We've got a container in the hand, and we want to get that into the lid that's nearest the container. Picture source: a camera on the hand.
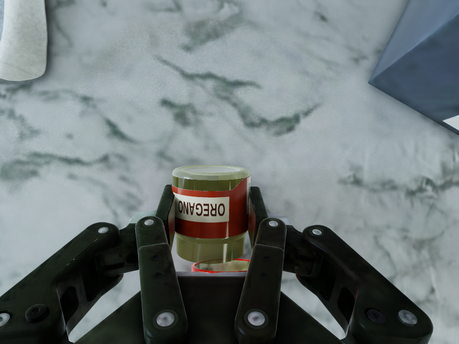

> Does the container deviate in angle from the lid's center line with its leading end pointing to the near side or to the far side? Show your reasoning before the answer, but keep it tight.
If it were straight, the container would be seen about 82° from end-on
It's seen about 68° from end-on
Its rear end leans 82 - 68 = 14° to the near side, so its leading end points to the far side
So: far side
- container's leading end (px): (210, 249)
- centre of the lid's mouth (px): (227, 264)
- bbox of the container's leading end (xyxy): [176, 237, 244, 264]
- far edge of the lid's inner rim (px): (227, 258)
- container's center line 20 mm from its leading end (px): (210, 216)
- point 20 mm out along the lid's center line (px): (227, 231)
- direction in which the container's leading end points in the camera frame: [-0.01, 0.99, 0.14]
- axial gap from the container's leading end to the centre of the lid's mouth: 9.9 mm
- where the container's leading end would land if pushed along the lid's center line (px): (210, 266)
